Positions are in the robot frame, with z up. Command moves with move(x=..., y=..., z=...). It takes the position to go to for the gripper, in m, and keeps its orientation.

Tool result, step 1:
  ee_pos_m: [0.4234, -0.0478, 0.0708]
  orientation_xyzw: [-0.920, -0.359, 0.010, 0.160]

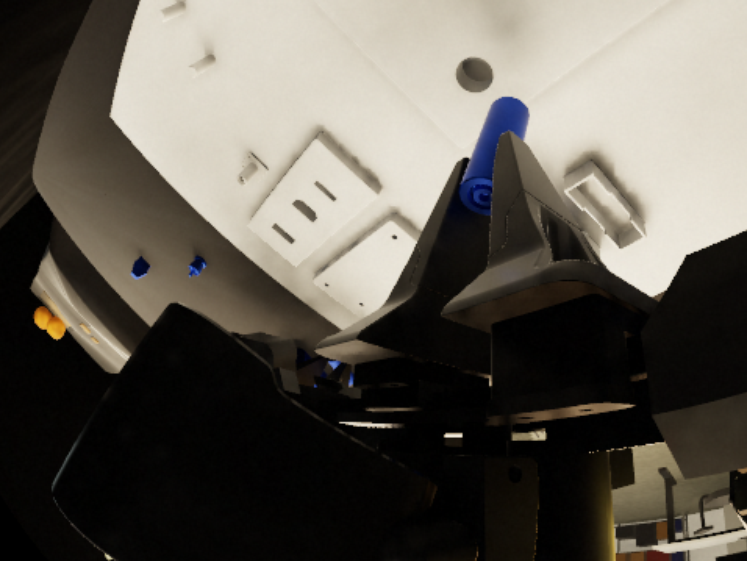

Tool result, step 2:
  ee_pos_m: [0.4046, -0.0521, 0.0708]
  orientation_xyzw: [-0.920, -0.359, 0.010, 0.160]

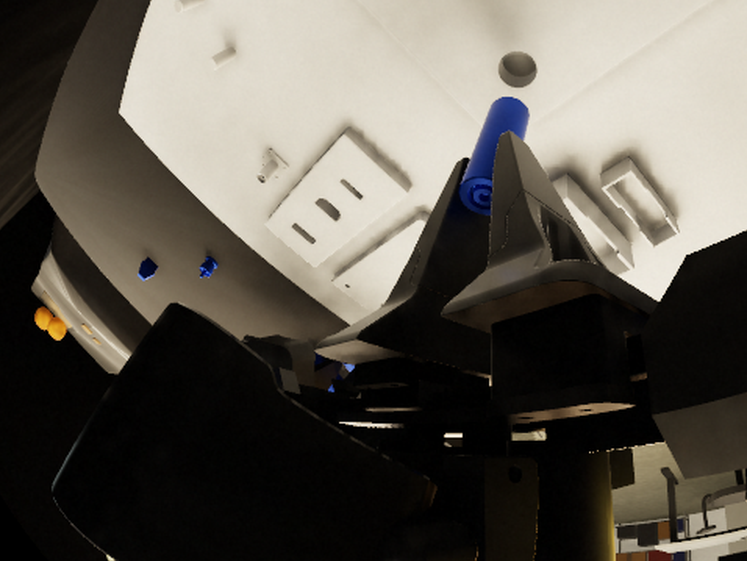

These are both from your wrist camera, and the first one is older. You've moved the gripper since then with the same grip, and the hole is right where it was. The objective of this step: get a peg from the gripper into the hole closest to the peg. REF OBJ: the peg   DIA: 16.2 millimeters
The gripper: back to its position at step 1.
move(x=0.4234, y=-0.0478, z=0.0708)
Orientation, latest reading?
[-0.920, -0.359, 0.010, 0.160]
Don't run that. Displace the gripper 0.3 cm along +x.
move(x=0.4076, y=-0.0521, z=0.0708)
